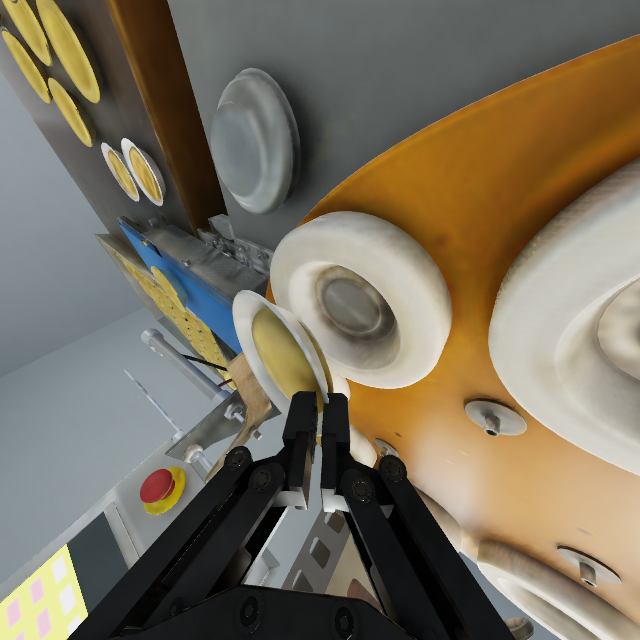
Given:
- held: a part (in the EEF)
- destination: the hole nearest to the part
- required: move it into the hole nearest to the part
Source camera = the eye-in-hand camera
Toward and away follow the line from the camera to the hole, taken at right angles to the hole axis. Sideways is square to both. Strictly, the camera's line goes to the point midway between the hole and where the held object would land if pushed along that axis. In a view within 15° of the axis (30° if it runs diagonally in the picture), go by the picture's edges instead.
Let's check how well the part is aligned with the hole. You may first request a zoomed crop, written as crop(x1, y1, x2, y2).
crop(250, 190, 480, 420)
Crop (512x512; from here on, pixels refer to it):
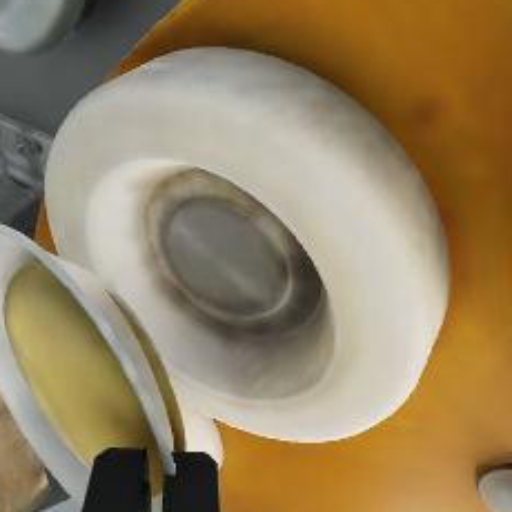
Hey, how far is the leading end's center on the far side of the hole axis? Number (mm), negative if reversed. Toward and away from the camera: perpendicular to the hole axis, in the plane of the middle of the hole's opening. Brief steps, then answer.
Leading end at (103, 359), hole at (194, 294)
Gap along the axis ≈ 26.5 mm
Pushed straight in, it lands at (170, 294)
Its miss has a component of 17.1 px farther from the camera
Scale that way ≈ 2.33 px/mm
Offset = 17.1 / 2.33 = 7.3 mm
So: +7.3
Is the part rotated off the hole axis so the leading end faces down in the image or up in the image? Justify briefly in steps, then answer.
Leading end at (103, 359)
10 mm back along its center line: (68, 381)
If it were straight, that would be at (73, 389)
The difference has a component of 9.1 px up in the image
At about 4.56 px/mm, that's 9.1 / 4.56 = 2.0 mm
Its tail end leans asin(2.0 / 10) = 12° that way, so its leading end points down in the image
So: down
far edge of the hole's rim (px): (144, 342)
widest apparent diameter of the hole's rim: 290 px
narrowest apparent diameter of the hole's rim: 180 px
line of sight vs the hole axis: 52 degrees
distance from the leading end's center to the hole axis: 8.6 mm
